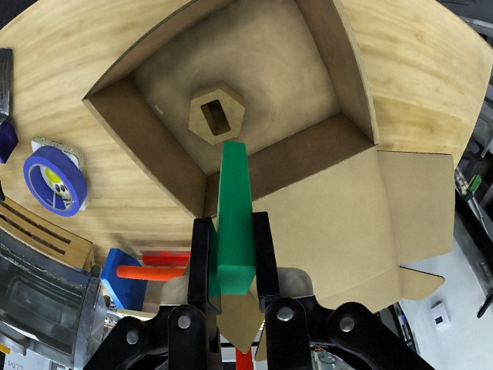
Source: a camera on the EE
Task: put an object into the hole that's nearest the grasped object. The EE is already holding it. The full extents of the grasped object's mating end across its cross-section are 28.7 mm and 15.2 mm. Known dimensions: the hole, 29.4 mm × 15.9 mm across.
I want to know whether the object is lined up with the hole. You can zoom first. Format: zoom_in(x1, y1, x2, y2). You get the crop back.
zoom_in(120, 30, 380, 290)
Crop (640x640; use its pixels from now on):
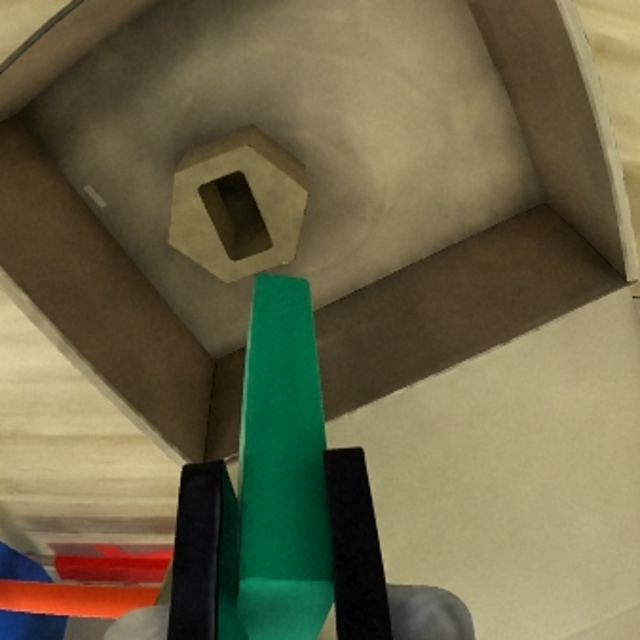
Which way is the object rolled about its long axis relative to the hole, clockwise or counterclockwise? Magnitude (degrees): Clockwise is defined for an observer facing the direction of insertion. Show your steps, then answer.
Across its leading end, its midline runs from (250, 316) to (302, 321)
Matched to the hole, that would run from (252, 326) to (301, 311)
So it's rolled about 28° clockwise
Final answer: Clockwise, 28°
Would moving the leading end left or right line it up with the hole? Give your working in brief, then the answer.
Leading end at (276, 319), hole at (236, 217)
Gap along the axis ≈ 33.5 mm
Pushed straight in, it lands at (276, 266)
Its miss has a component of 43.8 px right
Scale that way ≈ 3.02 px/mm
Offset = 43.8 / 3.02 = 14.5 mm
Final answer: Left
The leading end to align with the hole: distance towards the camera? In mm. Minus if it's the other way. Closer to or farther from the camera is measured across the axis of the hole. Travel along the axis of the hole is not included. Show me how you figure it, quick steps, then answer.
Leading end at (276, 319), hole at (236, 217)
Gap along the axis ≈ 33.5 mm
Pushed straight in, it lands at (276, 266)
Its miss has a component of 45.9 px farther from the camera
Scale that way ≈ 2.73 px/mm
Offset = 45.9 / 2.73 = 16.8 mm
Final answer: 16.8
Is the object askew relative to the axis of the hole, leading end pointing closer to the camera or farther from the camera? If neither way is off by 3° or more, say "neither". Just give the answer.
neither
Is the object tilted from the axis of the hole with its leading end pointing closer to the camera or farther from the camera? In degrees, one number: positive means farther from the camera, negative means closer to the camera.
0
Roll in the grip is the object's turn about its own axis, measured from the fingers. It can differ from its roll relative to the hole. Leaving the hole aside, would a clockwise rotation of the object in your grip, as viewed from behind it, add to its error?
Yes
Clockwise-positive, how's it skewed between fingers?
+15°
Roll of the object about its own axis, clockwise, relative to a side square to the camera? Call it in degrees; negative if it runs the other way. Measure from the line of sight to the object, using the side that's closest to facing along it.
7
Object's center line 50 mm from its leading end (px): (276, 447)
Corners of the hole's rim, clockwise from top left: (195, 187), (242, 169), (275, 247), (231, 262)
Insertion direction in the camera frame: [-0.06, -0.63, 0.77]
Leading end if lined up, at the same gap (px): (227, 263)
